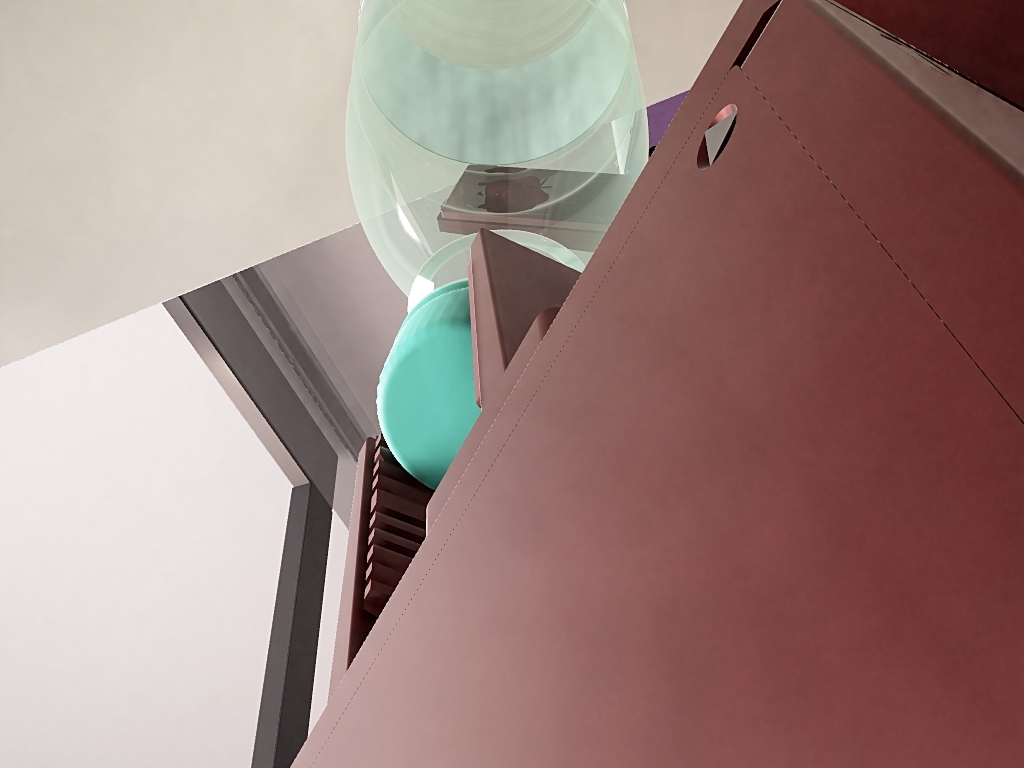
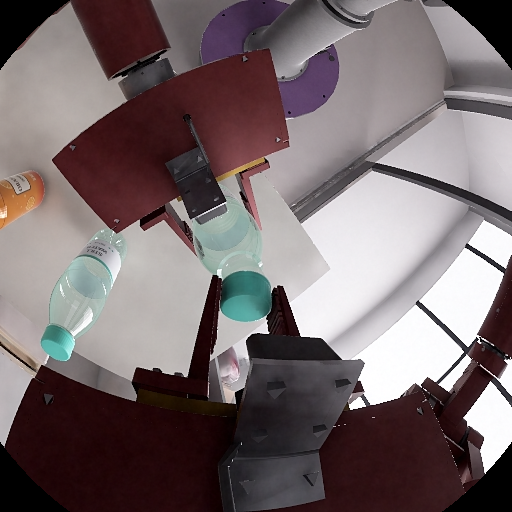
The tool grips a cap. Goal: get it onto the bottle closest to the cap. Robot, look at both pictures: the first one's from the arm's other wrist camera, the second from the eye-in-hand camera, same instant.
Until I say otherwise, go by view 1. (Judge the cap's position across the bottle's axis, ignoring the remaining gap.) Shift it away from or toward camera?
Away
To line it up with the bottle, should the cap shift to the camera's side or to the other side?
the other side
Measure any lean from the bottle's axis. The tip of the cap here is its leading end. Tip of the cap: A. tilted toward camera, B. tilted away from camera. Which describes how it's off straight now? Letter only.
B
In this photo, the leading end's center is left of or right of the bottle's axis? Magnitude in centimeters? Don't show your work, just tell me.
Left, 0.22 cm
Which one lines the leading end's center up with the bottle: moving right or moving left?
Right
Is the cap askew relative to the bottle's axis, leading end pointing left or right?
Right
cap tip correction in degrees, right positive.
-8
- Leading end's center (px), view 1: [491, 369]
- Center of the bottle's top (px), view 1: [503, 313]
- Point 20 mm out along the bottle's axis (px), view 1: [505, 389]
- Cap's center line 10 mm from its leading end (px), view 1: [483, 396]
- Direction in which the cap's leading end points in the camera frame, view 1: [0.12, -0.43, 0.90]
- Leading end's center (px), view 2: [245, 288]
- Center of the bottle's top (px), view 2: [240, 272]
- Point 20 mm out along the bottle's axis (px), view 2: [247, 288]
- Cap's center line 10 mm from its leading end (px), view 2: [245, 300]
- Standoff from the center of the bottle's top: 1.60 cm
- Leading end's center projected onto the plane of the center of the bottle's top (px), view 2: [240, 275]
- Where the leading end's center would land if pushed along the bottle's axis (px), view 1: [490, 309]
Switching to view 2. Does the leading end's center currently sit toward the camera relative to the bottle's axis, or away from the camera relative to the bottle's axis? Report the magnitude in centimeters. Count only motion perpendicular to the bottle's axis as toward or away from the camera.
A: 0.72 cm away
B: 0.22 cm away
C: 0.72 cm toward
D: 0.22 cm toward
B
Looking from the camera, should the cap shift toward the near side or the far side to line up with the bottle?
Near side
